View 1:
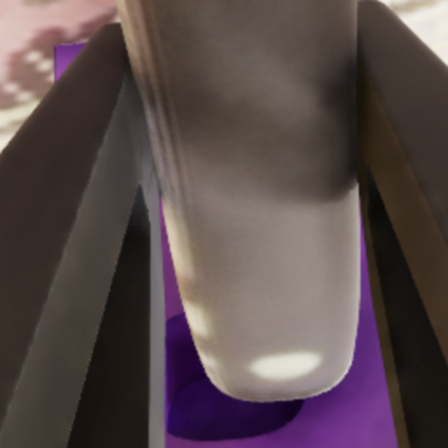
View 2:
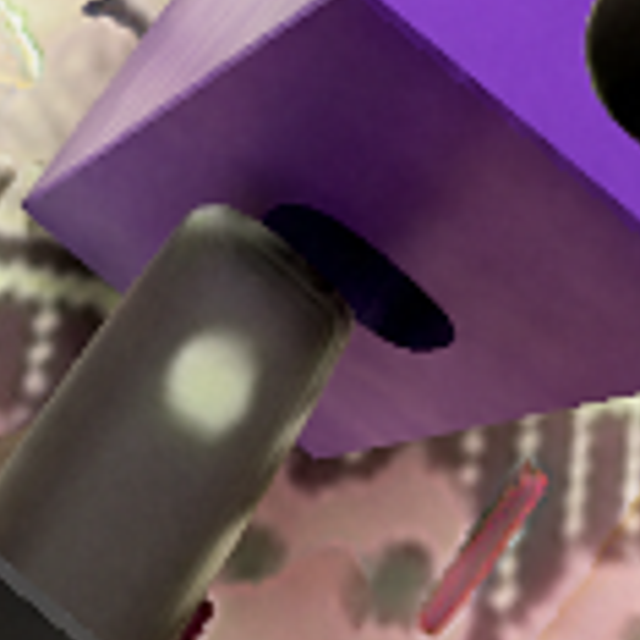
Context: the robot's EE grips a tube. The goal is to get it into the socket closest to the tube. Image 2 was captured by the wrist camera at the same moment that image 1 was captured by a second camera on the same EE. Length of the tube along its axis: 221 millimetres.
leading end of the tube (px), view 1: x=277, y=344
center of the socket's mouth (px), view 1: x=224, y=371
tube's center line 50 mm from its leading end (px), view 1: x=255, y=148
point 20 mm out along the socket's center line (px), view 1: x=210, y=313
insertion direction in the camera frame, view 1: [0.05, 0.44, 0.90]
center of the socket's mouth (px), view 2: x=355, y=278
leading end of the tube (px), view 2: x=274, y=263
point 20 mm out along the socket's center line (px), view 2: x=240, y=473
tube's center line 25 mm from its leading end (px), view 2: x=117, y=508
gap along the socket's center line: 3.2 mm
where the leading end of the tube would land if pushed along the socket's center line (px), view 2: x=292, y=234
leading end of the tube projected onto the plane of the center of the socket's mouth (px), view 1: x=278, y=352
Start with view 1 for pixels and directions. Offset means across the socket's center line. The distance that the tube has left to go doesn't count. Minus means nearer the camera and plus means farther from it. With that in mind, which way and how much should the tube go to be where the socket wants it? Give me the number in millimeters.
-1.1 mm
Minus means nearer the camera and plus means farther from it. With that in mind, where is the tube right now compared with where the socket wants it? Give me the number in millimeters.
+1.1 mm
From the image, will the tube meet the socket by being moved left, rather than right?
Yes
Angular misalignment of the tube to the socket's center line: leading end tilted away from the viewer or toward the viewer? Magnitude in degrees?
toward, 1°
